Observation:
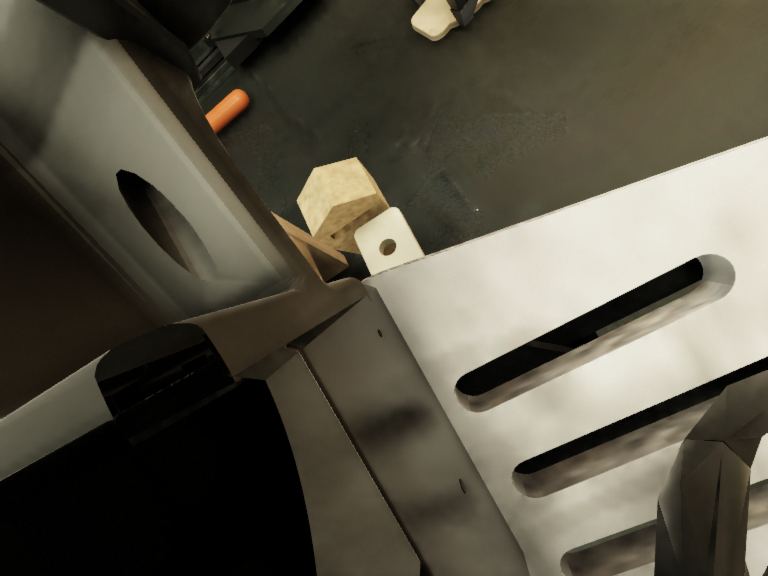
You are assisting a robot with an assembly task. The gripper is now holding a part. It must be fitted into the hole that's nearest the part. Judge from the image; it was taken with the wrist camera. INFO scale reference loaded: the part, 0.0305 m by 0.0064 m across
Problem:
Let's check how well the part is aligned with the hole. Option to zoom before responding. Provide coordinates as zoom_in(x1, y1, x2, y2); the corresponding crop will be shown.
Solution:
zoom_in(280, 160, 440, 320)
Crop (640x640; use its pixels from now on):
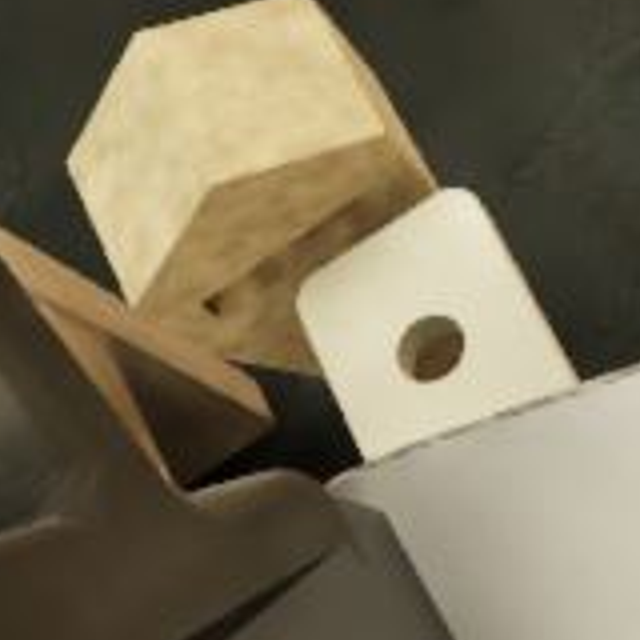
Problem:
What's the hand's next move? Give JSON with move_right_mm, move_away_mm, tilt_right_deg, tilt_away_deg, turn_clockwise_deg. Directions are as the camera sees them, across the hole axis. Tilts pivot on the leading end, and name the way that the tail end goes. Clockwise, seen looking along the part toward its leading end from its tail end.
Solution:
{"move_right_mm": -12.2, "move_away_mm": 0.3, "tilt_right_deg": 2, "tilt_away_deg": 5, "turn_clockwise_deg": -1}
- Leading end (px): (381, 239)
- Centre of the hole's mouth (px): (295, 255)
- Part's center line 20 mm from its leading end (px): (434, 346)
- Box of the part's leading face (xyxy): [293, 177, 469, 298]
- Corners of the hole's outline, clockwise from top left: (198, 305), (373, 185), (392, 205), (222, 320)
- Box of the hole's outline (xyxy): [198, 185, 392, 320]
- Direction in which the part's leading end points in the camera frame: [-0.38, -0.83, 0.42]
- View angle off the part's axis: 54°
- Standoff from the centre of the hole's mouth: 5 mm
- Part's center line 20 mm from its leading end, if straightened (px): (441, 349)
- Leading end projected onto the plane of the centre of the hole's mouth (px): (368, 214)
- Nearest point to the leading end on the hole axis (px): (308, 280)
